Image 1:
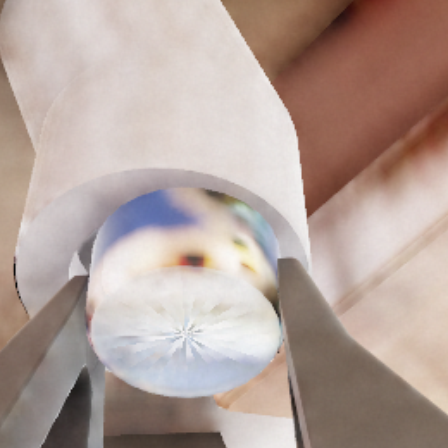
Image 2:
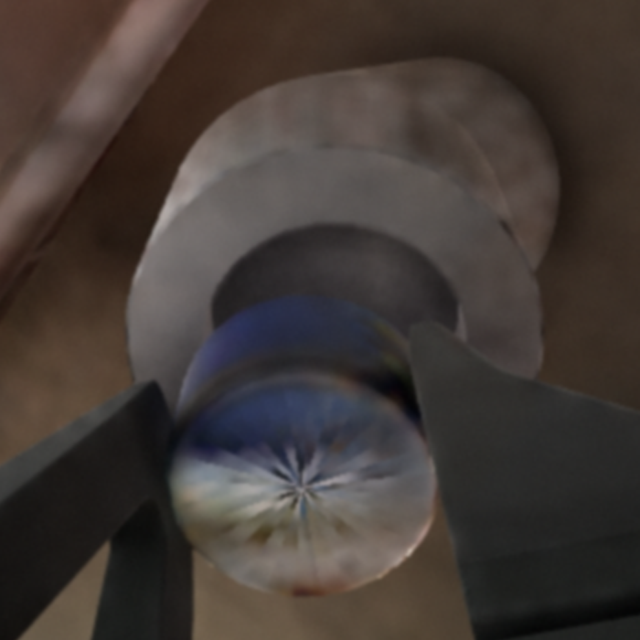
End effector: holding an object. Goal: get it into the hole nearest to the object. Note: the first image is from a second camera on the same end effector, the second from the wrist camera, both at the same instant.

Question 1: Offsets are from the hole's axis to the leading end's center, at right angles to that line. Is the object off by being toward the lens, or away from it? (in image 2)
Away from the lens, 8 mm.
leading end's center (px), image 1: [186, 259]
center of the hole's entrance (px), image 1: [162, 282]
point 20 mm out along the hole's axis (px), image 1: [157, 378]
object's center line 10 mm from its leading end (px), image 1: [185, 305]
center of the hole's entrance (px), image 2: [334, 346]
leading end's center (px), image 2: [307, 411]
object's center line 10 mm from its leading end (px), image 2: [304, 456]
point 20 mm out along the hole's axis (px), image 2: [332, 434]
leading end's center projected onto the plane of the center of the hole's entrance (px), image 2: [307, 402]
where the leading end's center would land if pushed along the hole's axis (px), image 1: [186, 250]

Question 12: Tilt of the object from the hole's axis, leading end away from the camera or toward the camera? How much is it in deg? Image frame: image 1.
0 degrees
